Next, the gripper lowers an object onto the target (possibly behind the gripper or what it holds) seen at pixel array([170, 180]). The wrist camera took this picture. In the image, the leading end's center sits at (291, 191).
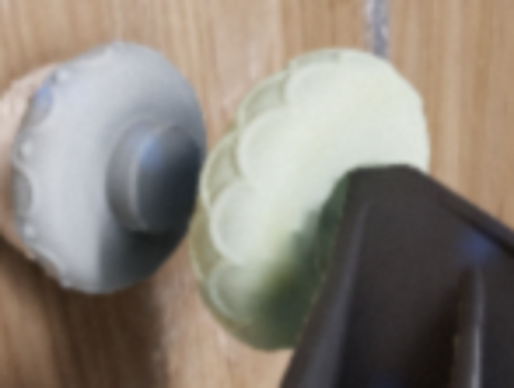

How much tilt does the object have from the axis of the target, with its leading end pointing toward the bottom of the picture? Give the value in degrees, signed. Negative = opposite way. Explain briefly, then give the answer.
Leading end at (291, 191)
10 mm back along its center line: (326, 207)
If it were straight, that would be at (330, 199)
The difference has a component of 8.3 px toward the bottom of the picture
At about 4.7 px/mm, that's 8.3 / 4.7 = 1.8 mm
Its rear end leans asin(1.8 / 10) = 10° that way, so its leading end points toward the top of the picture
So: -10
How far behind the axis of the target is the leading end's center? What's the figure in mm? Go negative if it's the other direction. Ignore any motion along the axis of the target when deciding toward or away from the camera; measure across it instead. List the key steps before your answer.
Leading end at (291, 191), target at (170, 180)
Gap along the axis ≈ 29.6 mm
Pushed straight on, it lands at (186, 170)
Its miss has a component of 14.1 px away from the viewer
Scale that way ≈ 2.67 px/mm
Offset = 14.1 / 2.67 = 5.3 mm
So: 5.3
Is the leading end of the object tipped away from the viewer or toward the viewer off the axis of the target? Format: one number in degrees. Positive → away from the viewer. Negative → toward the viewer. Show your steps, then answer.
If it were straight, the object would be seen about 59° from end-on
It's seen about 54° from end-on
Its rear end leans 59 - 54 = 5° toward the viewer, so its leading end points away from the viewer
So: 5
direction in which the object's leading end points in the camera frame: [-0.76, -0.37, 0.54]
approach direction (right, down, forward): [-0.85, -0.20, 0.49]
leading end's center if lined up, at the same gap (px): (275, 202)
